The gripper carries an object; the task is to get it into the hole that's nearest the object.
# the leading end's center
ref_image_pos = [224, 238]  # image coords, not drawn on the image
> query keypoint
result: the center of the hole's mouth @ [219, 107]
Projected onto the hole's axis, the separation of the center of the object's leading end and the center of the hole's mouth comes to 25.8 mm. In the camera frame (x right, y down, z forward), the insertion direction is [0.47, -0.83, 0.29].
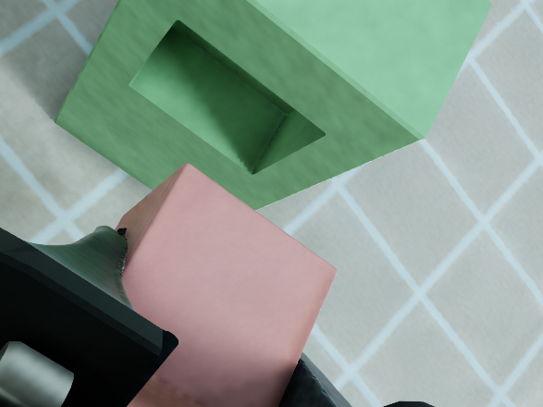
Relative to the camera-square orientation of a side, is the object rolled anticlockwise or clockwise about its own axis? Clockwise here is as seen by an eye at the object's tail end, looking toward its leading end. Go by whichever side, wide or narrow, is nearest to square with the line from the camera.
Clockwise
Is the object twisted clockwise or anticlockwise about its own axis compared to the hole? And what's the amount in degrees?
1° clockwise
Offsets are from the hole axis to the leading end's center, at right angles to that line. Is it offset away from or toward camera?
Toward
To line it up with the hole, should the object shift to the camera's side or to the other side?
the other side
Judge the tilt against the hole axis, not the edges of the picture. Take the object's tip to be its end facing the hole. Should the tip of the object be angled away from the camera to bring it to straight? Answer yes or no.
no
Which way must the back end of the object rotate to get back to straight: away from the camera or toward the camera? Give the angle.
Away from the camera, 6°
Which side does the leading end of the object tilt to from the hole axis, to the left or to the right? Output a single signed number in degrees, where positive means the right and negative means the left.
-1
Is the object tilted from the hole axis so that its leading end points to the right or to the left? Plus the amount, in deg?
1° left
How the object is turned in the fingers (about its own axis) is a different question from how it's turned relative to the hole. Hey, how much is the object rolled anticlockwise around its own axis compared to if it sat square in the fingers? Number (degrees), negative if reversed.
1
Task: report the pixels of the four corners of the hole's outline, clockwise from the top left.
[177, 18], [327, 134], [252, 175], [127, 84]
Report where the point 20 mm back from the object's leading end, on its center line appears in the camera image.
[177, 326]
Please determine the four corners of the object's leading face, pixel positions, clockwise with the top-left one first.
[124, 212], [187, 159], [340, 269], [252, 298]
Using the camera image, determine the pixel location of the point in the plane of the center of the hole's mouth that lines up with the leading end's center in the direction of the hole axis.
[283, 134]
